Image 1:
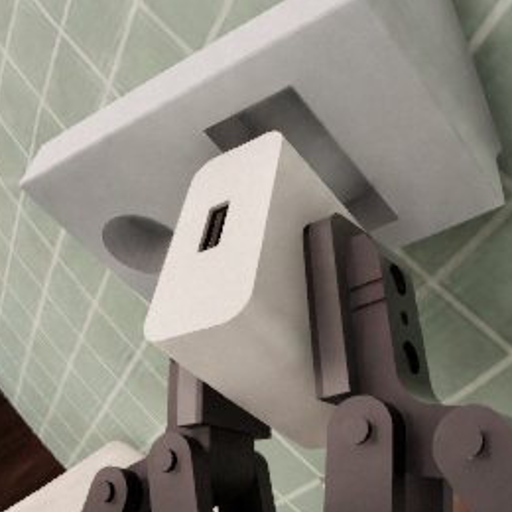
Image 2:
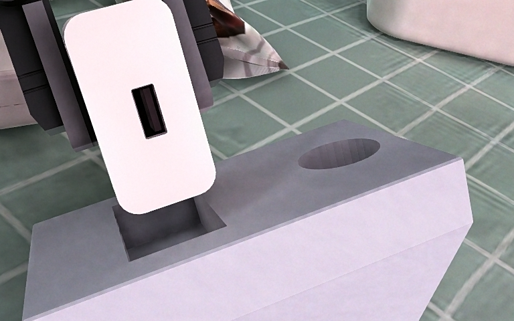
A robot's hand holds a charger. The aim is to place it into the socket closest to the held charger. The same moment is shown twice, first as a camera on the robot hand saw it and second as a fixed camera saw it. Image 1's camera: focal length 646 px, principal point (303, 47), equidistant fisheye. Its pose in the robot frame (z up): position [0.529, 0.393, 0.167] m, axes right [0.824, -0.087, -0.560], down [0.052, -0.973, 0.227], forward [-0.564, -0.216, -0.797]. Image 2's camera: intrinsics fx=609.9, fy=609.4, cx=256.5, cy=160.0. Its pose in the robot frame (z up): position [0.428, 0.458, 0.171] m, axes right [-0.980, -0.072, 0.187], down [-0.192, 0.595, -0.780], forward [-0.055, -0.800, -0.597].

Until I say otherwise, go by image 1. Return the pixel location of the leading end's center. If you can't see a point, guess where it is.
(301, 214)
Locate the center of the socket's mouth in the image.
(305, 177)
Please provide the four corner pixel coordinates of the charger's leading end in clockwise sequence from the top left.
(202, 164), (278, 127), (390, 257), (319, 282)
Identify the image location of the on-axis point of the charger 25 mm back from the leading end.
(289, 296)
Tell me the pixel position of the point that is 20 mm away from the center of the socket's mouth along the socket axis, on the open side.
(297, 236)
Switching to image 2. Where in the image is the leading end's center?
(158, 180)
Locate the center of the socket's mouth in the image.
(162, 215)
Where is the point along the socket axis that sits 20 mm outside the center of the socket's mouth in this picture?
(142, 151)
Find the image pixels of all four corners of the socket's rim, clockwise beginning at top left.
(111, 206), (188, 180), (227, 226), (128, 262)
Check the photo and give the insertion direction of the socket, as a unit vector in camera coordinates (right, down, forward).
[0.25, 0.93, 0.29]
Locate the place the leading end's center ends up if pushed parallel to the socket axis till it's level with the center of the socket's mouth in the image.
(167, 210)
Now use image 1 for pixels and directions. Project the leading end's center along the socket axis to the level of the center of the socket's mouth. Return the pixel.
(304, 187)
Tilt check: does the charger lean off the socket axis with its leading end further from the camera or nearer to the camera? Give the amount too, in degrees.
0°
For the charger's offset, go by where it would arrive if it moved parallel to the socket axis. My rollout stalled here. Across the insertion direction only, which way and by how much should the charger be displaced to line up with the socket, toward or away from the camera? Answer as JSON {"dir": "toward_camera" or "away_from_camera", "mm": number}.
{"dir": "toward_camera", "mm": 3.2}
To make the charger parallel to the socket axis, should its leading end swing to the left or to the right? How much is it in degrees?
0°
